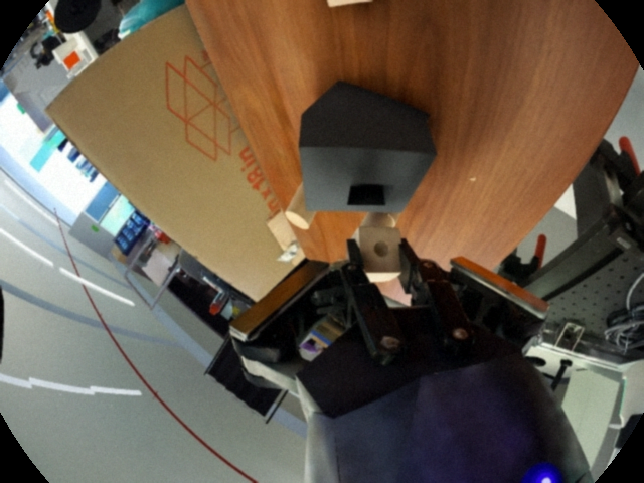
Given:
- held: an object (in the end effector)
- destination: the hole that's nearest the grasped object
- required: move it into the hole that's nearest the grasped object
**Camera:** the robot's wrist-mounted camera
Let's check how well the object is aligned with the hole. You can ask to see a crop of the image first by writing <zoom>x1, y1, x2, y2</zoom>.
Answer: <zoom>300, 140, 460, 300</zoom>
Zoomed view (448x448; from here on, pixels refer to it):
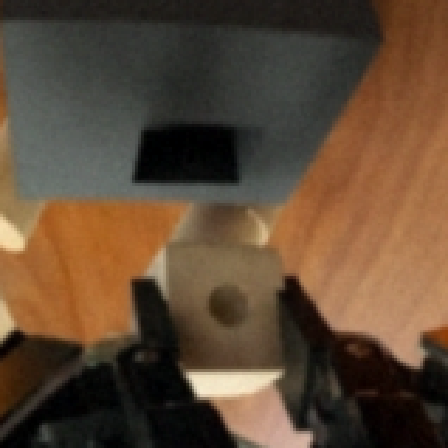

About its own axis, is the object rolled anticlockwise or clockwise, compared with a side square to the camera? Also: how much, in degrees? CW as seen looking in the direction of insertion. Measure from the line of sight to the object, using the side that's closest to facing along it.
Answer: Clockwise, 19°

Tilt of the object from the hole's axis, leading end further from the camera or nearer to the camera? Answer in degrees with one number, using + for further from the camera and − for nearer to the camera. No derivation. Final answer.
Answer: 0

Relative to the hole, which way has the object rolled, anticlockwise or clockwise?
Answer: Clockwise

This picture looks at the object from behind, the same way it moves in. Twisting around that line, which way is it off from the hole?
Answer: Clockwise.
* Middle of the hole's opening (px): [195, 156]
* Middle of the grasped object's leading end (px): [205, 266]
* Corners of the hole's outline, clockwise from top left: [143, 122], [266, 127], [239, 185], [131, 183]
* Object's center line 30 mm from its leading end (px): [213, 384]
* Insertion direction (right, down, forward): [0.01, -0.94, 0.35]
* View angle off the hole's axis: 59°
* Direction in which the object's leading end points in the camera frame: [0.00, -0.94, 0.35]
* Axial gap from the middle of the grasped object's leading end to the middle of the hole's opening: 31.4 mm
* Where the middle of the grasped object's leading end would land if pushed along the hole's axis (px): [196, 157]
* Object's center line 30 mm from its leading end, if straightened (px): [212, 384]
